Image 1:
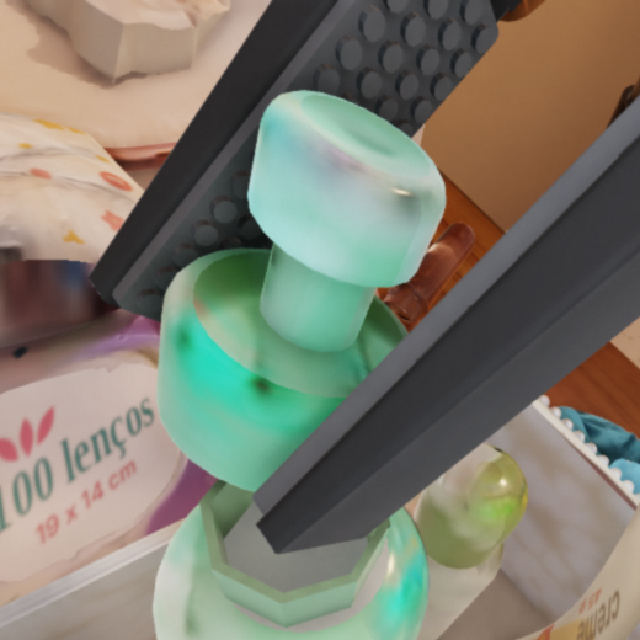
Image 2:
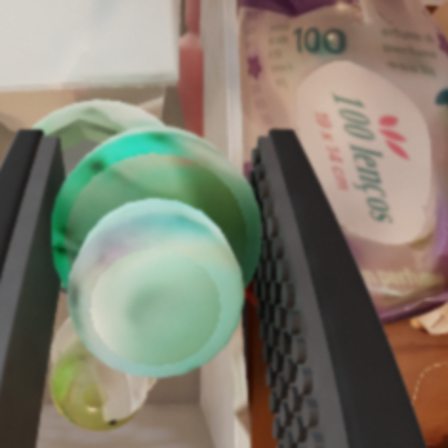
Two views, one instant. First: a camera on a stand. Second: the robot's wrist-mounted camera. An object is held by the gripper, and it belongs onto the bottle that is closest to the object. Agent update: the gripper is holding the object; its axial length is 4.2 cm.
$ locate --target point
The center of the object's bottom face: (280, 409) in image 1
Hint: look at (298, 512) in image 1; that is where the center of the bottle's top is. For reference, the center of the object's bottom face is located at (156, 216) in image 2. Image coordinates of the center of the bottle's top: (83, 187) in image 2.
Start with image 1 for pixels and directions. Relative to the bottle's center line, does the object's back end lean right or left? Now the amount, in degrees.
14° right
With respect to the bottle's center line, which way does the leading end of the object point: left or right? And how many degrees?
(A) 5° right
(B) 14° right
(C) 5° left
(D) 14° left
D
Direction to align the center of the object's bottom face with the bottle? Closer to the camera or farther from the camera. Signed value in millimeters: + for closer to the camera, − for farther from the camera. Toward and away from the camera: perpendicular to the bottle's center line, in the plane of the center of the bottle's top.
+15
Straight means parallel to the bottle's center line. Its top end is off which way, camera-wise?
Away from the camera.
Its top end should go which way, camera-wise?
Toward the camera.
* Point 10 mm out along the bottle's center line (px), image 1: (296, 481)
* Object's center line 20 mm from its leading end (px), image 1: (313, 309)
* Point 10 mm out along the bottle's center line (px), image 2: (76, 182)
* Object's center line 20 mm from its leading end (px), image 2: (156, 248)
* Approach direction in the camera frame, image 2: [0.01, 0.14, 0.99]
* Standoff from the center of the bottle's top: 6 mm
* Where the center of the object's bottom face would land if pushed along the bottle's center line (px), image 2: (155, 217)
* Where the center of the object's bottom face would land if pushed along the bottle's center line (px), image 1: (282, 430)
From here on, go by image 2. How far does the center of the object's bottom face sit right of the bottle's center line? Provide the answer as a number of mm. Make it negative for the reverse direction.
+14
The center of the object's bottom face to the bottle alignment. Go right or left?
Left
